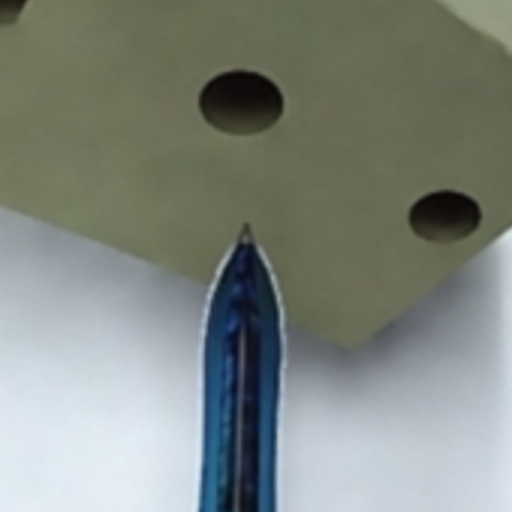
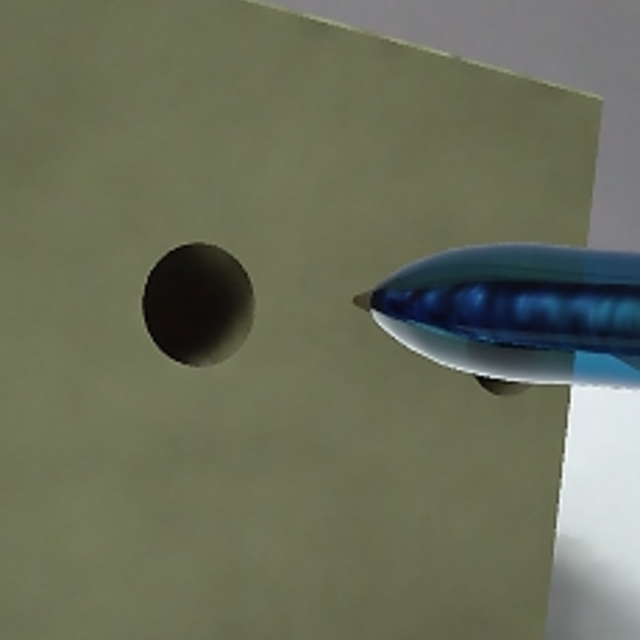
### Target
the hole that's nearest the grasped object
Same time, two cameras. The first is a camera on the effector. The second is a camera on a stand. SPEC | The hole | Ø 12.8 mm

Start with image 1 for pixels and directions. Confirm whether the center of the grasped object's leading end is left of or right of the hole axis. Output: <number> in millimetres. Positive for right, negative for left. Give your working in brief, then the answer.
Leading end at (246, 222), hole at (241, 103)
Gap along the axis ≈ 27.3 mm
Pushed straight in, it lands at (251, 105)
Its miss has a component of 10.6 px right
Scale that way ≈ 6.63 px/mm
Offset = 10.6 / 6.63 = 1.6 mm
Answer: 1.6
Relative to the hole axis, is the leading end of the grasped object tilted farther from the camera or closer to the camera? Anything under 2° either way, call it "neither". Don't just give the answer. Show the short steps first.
Leading end at (246, 222)
30 mm back along its center line: (240, 415)
If it were straight, that would be at (238, 408)
The difference has a component of 7.7 px farther from the camera
At about 4.96 px/mm, that's 7.7 / 4.96 = 1.6 mm
Its rear end leans asin(1.6 / 30) = 3° that way, so its leading end points closer to the camera
Answer: closer
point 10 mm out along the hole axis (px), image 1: (239, 142)
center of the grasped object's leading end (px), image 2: (353, 300)
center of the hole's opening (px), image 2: (200, 305)
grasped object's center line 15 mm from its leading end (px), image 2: (465, 308)
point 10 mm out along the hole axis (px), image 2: (244, 305)
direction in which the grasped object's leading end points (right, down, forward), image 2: [-0.54, -0.14, 0.83]
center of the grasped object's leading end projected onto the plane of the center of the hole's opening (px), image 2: (213, 300)
